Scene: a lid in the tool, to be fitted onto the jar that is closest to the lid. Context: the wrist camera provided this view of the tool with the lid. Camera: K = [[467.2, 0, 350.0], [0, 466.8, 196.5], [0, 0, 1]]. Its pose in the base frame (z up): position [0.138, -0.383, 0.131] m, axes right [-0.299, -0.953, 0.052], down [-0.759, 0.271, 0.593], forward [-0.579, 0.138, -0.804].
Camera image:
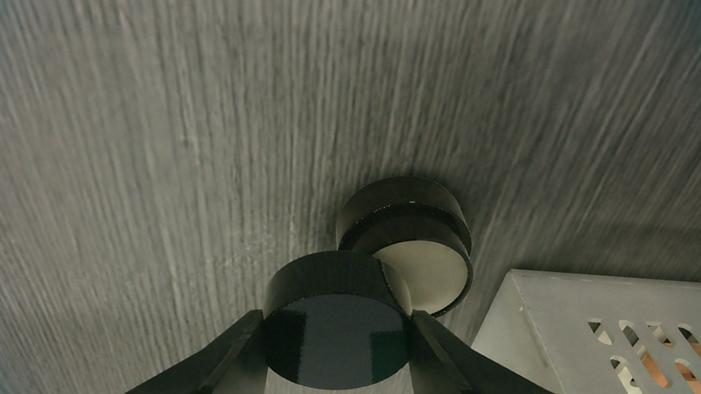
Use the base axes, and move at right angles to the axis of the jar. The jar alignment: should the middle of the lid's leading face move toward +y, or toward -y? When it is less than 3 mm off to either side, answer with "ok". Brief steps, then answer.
Move to the right ≈ 23.6 mm, along [-0.19, -0.98, 0.00]
Move away from the viewer ≈ 0.4 mm, along [-0.98, 0.19, 0.00]
y: 23.6 × -0.98 + 0.4 × 0.19 = -23.1 mm
Final answer: -y
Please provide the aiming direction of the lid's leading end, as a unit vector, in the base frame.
[-0.01, -0.03, -1.00]
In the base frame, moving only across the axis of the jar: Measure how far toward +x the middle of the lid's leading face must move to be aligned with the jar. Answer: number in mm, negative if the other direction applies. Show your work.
Move to the right ≈ 23.6 mm, along [-0.19, -0.98, 0.00]
Move away from the viewer ≈ 0.4 mm, along [-0.98, 0.19, 0.00]
x: 23.6 × -0.19 + 0.4 × -0.98 = -4.9 mm
Final answer: -4.9
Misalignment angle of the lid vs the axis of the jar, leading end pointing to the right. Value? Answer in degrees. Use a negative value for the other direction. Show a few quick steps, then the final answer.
Leading end at x=337, y=303
10 mm back along its center line: x=337, y=330
If it were straight, that would be at x=338, y=330
The difference has a component of 1.0 px to the left
At about 3.41 px/mm, that's 1.0 / 3.41 = 0.3 mm
Its tail end leans asin(0.3 / 10) = 2° that way, so its leading end points to the right
Final answer: 2
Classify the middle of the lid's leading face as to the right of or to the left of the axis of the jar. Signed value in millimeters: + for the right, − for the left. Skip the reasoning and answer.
-23.6
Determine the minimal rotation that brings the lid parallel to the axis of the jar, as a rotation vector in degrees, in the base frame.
[2, -1, 0]
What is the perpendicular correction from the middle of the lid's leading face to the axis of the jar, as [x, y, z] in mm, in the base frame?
[-4.9, -23.1, 0.0]
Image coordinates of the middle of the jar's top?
x=410, y=284
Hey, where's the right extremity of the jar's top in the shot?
x=474, y=277
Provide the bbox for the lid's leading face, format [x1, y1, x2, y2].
[264, 250, 409, 347]
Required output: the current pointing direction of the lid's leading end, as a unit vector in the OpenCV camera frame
[-0.02, -0.59, 0.81]
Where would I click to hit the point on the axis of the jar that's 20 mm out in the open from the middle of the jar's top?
x=421, y=337
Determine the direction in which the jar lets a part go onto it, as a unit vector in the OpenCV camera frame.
[-0.05, -0.59, 0.80]
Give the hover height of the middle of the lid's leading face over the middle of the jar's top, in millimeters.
4.5 mm
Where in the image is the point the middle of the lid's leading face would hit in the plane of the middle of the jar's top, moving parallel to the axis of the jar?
x=336, y=292
